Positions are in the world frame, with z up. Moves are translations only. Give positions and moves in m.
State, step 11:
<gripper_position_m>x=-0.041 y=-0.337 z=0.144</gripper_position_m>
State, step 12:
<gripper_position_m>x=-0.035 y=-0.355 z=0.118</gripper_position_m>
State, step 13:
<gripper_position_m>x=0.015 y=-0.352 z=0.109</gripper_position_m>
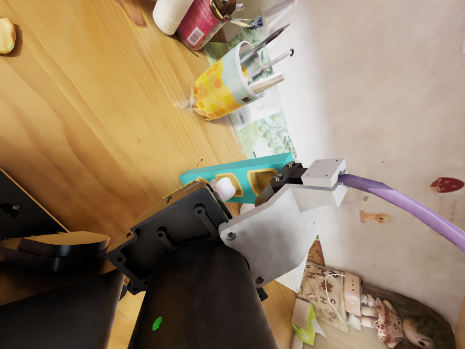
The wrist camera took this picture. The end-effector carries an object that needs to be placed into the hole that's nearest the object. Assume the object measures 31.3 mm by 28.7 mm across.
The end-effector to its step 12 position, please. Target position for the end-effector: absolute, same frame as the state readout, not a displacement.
x=-0.035 y=-0.355 z=0.118
